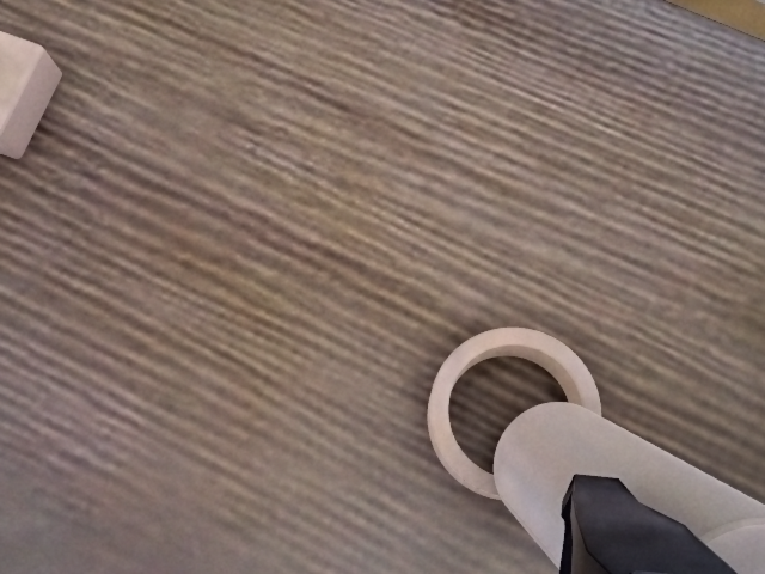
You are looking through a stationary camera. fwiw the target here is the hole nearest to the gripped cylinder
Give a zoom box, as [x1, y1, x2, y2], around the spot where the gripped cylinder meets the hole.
[380, 204, 750, 574]
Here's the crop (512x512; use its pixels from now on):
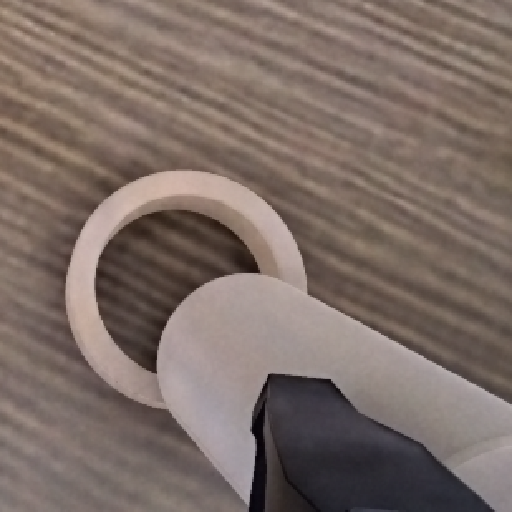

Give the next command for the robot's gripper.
Swing the gripped cylinder's back end 7° left and 17° toward the top of the picture, pivoting on its leading end. Move the gripped cylinder 7.9 mm left and 13.1 mm toward the top of the picture. Then push it straight in.

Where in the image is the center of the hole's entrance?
[187, 285]

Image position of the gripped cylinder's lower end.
[244, 361]

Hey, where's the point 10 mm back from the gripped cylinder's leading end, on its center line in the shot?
[263, 377]

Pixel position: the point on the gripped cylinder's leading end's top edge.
[247, 272]

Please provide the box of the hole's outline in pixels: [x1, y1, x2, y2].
[94, 195, 281, 380]

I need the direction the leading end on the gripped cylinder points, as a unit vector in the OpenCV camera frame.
[-0.10, -0.04, 0.99]

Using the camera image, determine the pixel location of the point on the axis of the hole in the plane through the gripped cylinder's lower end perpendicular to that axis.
[192, 281]

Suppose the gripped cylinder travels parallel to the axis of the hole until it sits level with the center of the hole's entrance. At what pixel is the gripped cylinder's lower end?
[238, 363]

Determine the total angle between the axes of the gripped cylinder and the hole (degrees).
18°
